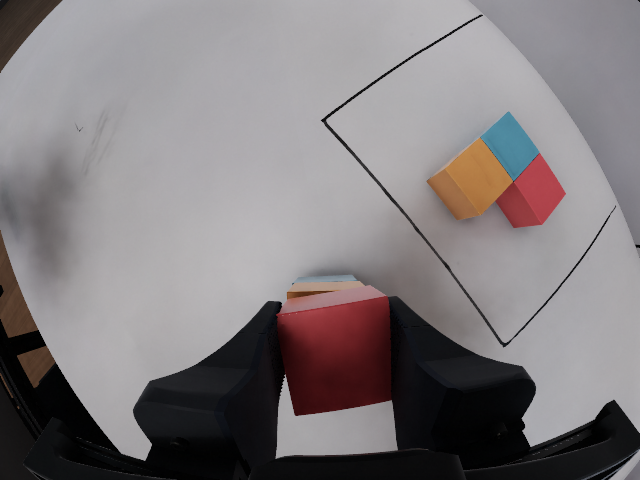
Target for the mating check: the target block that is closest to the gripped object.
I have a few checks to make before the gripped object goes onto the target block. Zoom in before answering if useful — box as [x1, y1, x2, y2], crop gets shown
[270, 220, 470, 420]
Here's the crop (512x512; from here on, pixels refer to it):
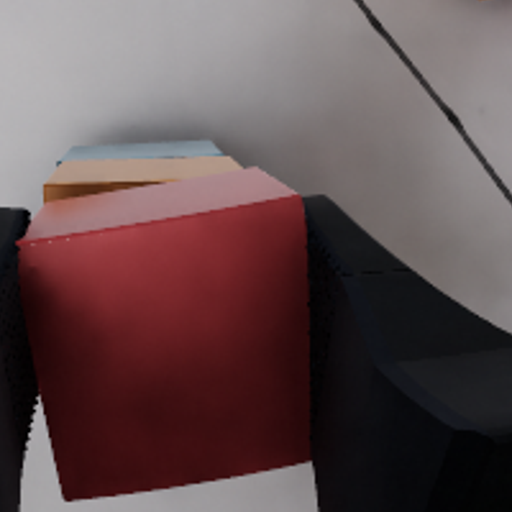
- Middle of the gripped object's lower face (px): [168, 288]
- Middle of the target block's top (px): [150, 283]
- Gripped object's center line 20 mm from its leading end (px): [173, 319]
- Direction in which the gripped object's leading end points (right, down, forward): [0.01, 0.05, 1.00]
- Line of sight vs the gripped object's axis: 14.9 deg
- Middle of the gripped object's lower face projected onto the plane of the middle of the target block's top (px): [168, 284]
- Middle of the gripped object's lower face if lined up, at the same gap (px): [150, 288]
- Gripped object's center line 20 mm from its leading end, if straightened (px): [173, 322]
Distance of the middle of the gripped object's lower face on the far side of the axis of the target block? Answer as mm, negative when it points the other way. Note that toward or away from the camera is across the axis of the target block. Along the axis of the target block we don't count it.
+0.5
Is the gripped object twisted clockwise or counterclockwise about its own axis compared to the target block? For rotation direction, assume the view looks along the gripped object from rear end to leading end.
Counterclockwise
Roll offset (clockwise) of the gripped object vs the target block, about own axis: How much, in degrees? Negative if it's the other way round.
-7.9
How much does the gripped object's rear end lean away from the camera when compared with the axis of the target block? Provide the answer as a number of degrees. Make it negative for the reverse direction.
-1.0
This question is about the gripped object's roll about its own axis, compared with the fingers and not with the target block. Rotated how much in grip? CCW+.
+8.4°
